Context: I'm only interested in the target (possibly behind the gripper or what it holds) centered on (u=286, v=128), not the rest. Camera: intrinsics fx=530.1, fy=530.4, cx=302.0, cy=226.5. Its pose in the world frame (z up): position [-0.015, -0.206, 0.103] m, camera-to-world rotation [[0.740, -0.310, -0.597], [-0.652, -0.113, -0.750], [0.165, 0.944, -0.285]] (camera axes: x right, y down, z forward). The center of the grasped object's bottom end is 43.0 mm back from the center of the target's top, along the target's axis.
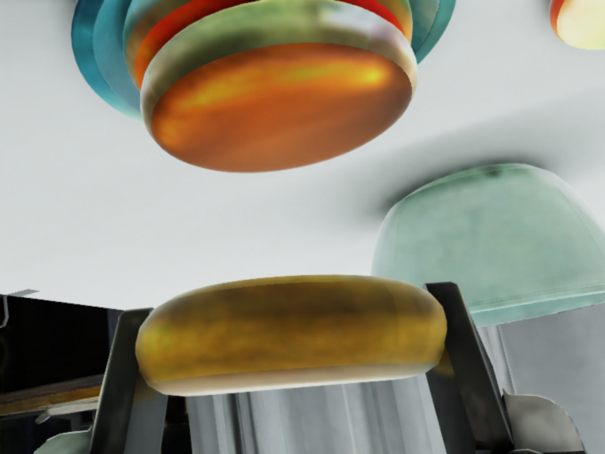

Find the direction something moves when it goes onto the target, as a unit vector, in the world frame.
[0.00, 0.00, -1.00]

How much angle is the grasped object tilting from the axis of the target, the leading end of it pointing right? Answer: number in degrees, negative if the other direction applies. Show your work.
Leading end at (290, 296)
10 mm back along its center line: (293, 342)
If it were straight, that would be at (297, 342)
The difference has a component of 4.1 px left
At about 4.63 px/mm, that's 4.1 / 4.63 = 0.9 mm
Its back end leans asin(0.9 / 10) = 5° that way, so its leading end points right
=> 5

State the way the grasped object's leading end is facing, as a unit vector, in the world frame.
[0.06, -0.07, -1.00]

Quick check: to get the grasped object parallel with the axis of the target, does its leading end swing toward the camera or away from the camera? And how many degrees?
Toward, 1 degree

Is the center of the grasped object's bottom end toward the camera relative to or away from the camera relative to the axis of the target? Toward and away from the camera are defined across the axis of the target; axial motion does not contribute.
Toward

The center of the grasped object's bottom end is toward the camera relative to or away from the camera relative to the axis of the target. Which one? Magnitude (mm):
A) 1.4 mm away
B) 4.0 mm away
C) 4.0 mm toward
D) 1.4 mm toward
C

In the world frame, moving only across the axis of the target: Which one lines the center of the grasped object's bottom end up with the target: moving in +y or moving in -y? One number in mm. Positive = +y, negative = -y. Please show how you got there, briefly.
Move right ≈ 5.5 mm, along [0.77, -0.64, 0.00]
Move away from the camera ≈ 4.0 mm, along [-0.64, -0.77, 0.00]
y: 5.5 × -0.64 + 4.0 × -0.77 = -6.6 mm
=> -6.6
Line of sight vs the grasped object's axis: 80 degrees
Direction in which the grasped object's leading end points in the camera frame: [-0.08, -0.95, 0.30]
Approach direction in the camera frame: [-0.16, -0.94, 0.29]
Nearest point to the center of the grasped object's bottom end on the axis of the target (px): (315, 295)
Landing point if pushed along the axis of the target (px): (262, 124)
